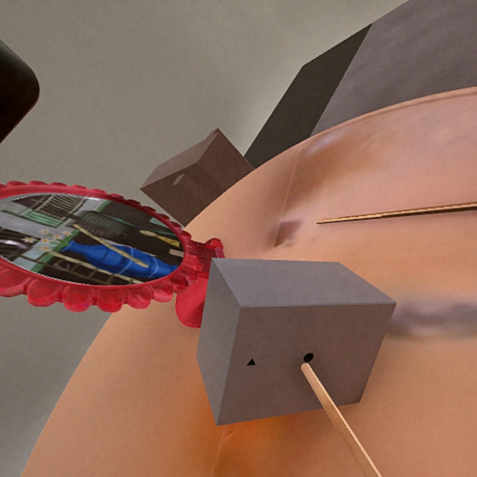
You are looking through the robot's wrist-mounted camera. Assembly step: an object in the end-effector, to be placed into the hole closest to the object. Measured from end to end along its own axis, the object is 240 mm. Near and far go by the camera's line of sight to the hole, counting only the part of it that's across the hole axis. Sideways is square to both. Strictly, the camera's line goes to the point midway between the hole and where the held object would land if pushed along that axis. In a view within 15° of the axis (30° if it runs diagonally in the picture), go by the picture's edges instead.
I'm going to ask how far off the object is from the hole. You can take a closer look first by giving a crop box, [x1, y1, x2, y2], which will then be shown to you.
[270, 330, 370, 430]
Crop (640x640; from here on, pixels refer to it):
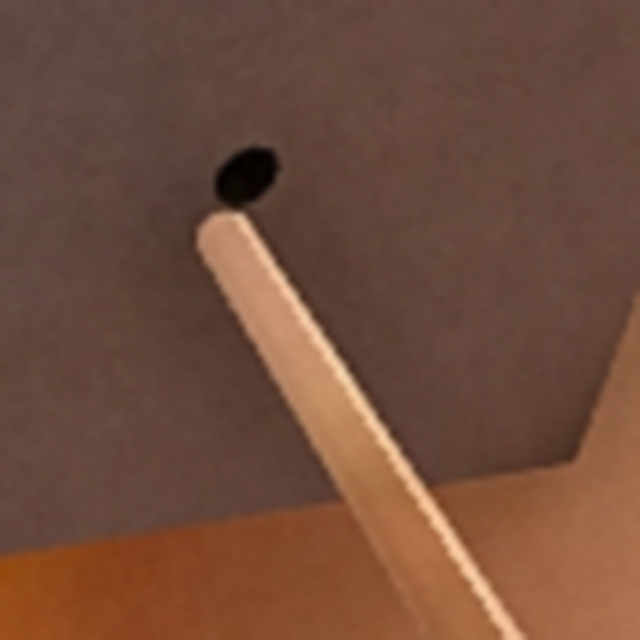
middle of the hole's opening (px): (246,176)
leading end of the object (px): (224,236)
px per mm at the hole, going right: 14.5
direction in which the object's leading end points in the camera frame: [-0.17, -0.21, 0.96]
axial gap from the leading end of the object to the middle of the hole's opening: 1.6 mm
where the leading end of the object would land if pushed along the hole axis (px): (212,220)
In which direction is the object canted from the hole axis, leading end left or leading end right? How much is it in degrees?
2° right
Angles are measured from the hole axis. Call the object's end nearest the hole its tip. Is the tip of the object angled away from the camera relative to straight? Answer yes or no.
yes
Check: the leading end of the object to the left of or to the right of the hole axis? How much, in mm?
3.7 mm left
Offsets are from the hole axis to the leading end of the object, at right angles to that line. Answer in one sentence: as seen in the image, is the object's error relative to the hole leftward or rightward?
Its error is leftward.
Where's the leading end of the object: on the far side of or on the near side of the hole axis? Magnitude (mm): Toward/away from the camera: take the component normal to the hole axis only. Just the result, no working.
1.5 mm to the far side
